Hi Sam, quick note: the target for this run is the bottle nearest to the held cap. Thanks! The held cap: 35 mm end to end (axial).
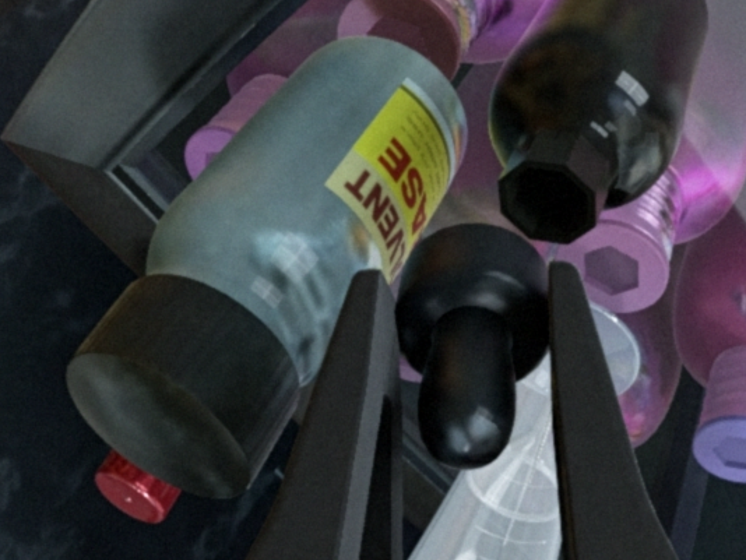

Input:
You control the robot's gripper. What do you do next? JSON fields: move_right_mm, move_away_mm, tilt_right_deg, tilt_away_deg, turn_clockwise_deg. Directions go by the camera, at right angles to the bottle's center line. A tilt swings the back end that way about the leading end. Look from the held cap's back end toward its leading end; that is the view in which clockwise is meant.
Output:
{"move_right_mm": 4.5, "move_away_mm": -2.9, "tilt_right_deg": -12, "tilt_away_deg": 15, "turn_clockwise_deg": 0}
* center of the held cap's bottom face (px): (476, 284)
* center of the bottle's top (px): (546, 203)
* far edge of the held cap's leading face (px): (454, 341)
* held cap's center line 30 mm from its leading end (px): (465, 423)
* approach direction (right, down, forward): [0.32, -0.68, 0.66]
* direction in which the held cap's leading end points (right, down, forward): [0.04, -0.58, 0.82]
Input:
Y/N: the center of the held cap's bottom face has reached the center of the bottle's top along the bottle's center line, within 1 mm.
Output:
no
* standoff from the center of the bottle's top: 19.9 mm
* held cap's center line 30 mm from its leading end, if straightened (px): (398, 443)
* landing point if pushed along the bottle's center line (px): (515, 204)
